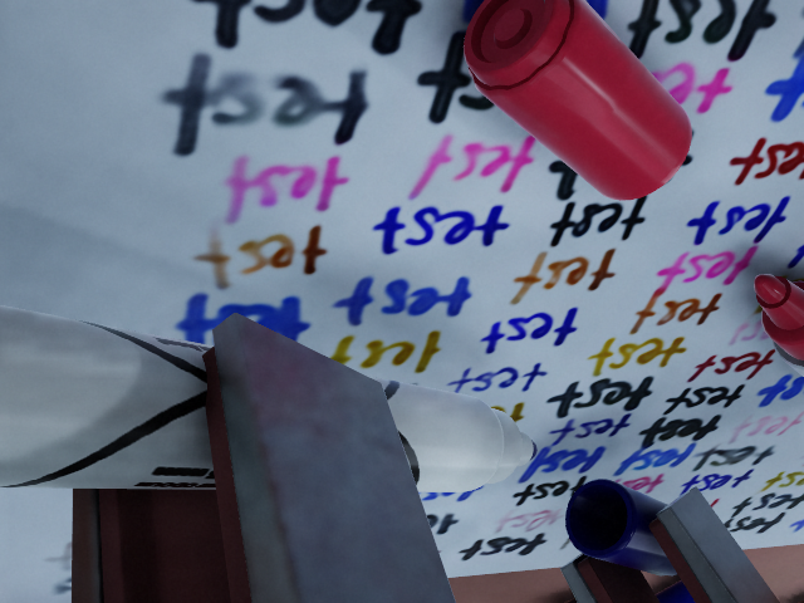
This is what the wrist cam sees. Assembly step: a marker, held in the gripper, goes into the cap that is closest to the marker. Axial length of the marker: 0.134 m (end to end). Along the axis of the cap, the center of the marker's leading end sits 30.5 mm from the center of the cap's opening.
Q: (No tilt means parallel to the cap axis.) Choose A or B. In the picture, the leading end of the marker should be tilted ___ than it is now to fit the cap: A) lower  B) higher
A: A
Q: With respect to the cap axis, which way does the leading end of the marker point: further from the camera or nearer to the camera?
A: Further
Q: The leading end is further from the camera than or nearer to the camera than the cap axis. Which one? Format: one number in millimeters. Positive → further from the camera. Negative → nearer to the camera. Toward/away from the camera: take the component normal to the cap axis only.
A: -1
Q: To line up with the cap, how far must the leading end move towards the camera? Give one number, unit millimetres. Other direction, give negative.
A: -1
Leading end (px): (534,450)
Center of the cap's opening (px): (597,517)
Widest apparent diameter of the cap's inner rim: 66 px
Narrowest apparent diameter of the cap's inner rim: 57 px
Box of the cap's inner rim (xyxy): [569, 484, 627, 550]
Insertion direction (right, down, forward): [0.64, 0.33, 0.69]
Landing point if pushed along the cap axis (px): (613,483)
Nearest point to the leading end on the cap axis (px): (516,488)
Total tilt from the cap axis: 13°
